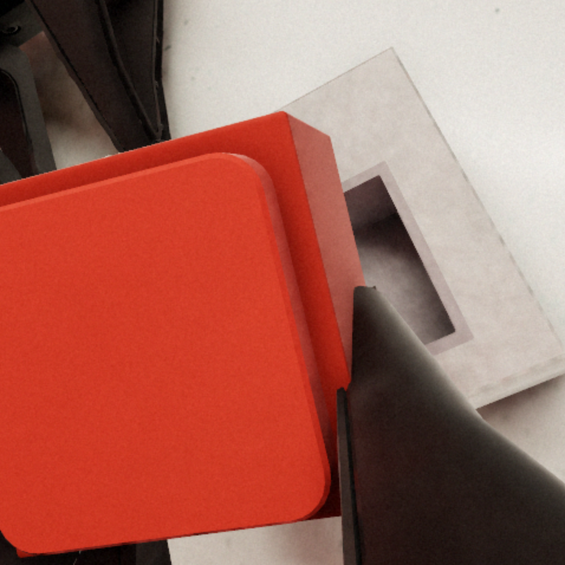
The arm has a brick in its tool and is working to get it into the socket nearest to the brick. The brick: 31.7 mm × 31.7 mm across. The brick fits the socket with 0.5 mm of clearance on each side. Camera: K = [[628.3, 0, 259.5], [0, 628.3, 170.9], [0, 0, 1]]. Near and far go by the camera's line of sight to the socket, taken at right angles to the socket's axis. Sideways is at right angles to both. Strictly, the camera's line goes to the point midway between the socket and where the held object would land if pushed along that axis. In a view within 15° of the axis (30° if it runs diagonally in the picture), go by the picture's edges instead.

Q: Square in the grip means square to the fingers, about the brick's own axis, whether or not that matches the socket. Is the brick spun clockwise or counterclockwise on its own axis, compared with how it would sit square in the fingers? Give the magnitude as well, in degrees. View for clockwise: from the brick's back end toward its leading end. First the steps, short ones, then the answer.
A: Across its leading end, its midline runs from (221, 161) to (273, 380)
Square in the fingers, that would run from (199, 169) to (295, 374)
So it's rolled about 13° clockwise
Answer: clockwise, 13°

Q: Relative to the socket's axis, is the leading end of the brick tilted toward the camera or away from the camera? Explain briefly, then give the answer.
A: Leading end at (247, 270)
30 mm back along its center line: (177, 321)
If it were straight, that would be at (121, 203)
The difference has a component of 91.4 px toward the camera
At about 8.2 px/mm, that's 91.4 / 8.2 = 11.1 mm
Its back end leans asin(11.1 / 30) = 22° that way, so its leading end points away from the camera
Answer: away

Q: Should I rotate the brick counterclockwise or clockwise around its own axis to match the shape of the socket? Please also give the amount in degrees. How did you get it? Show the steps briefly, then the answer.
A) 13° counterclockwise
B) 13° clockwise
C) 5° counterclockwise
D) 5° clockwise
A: Across its leading end, its midline runs from (221, 161) to (273, 380)
Matched to the socket, that would run from (198, 170) to (297, 373)
So it's rolled about 13° clockwise
Answer: A

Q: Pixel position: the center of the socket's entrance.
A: (335, 284)

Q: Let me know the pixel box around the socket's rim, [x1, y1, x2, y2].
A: [237, 174, 456, 404]

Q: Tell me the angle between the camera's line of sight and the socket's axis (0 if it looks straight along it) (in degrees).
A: 21°

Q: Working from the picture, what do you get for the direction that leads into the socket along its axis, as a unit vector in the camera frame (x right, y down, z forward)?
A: [0.41, 0.36, 0.84]

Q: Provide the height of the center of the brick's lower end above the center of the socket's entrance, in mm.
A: 34.0 mm

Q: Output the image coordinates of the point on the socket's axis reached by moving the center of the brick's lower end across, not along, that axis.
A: (262, 235)

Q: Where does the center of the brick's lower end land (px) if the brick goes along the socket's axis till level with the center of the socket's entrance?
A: (324, 311)
